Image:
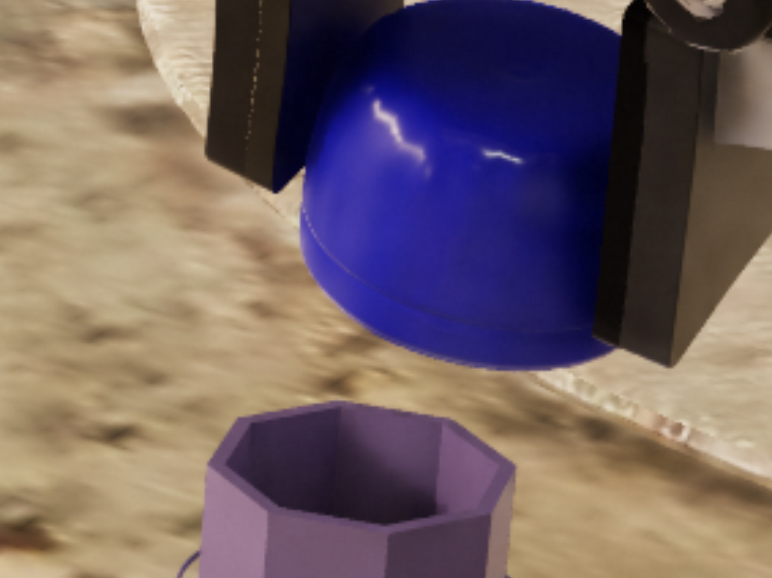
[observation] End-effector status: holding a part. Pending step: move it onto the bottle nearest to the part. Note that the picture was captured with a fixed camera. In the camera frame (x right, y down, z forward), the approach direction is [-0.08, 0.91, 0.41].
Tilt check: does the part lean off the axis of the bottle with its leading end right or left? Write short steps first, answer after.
Leading end at (476, 275)
20 mm back along its center line: (520, 73)
If it were straight, that would be at (497, 55)
The difference has a component of 24.2 px right
At about 12.04 px/mm, that's 24.2 / 12.04 = 2.0 mm
Its tail end leans asin(2.0 / 20) = 6° that way, so its leading end points left
Answer: Left
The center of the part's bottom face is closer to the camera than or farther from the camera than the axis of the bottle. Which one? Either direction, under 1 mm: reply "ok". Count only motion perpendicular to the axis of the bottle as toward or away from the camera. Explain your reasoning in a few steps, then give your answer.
Leading end at (476, 275), bottle at (363, 464)
Gap along the axis ≈ 15.9 mm
Pushed straight on, it lands at (460, 445)
Its miss has a component of 28.0 px farther from the camera
Scale that way ≈ 4.87 px/mm
Offset = 28.0 / 4.87 = 5.7 mm
Answer: Farther
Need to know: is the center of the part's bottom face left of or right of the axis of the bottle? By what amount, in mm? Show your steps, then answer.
Leading end at (476, 275), bottle at (363, 464)
Gap along the axis ≈ 15.9 mm
Pushed straight on, it lands at (460, 445)
Its miss has a component of 95.3 px right
Scale that way ≈ 11.7 px/mm
Offset = 95.3 / 11.7 = 8.1 mm
Answer: 8.1 mm right
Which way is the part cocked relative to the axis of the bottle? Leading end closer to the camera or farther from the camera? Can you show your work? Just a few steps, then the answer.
If it were straight, the part would be seen about 67° from end-on
It's seen about 59° from end-on
Its tail end leans 67 - 59 = 8° closer to the camera, so its leading end points farther from the camera
Answer: Farther
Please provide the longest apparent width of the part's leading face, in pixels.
366
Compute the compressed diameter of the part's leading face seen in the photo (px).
189
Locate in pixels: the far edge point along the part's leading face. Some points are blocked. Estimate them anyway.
(486, 183)
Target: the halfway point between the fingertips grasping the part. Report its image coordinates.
(498, 195)
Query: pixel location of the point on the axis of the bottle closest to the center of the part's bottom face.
(378, 293)
